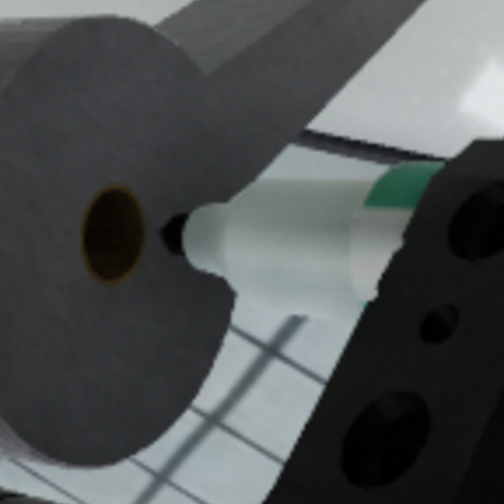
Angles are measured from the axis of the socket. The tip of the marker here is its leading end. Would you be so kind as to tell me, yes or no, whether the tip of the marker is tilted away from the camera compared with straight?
Yes
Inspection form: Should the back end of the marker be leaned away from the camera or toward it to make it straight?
The back end should be leaned 11° away from the camera.
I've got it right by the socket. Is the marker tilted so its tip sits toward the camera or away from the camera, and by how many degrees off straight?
Tip away from the camera, 11°
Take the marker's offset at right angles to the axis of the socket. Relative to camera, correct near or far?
Near
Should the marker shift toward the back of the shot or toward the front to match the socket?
Toward the front
